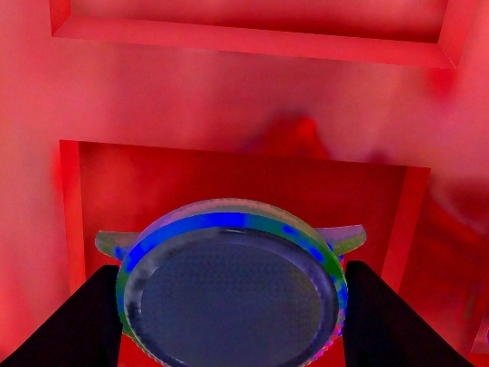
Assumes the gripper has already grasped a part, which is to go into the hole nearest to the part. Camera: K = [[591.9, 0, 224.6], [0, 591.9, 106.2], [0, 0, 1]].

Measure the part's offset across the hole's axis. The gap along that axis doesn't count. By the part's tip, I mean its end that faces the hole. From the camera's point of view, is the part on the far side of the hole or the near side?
The near side
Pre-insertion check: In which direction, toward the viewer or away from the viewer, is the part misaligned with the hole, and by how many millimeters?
Toward the viewer, 3 mm
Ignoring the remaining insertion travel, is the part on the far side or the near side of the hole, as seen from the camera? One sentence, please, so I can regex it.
It is on the near side.
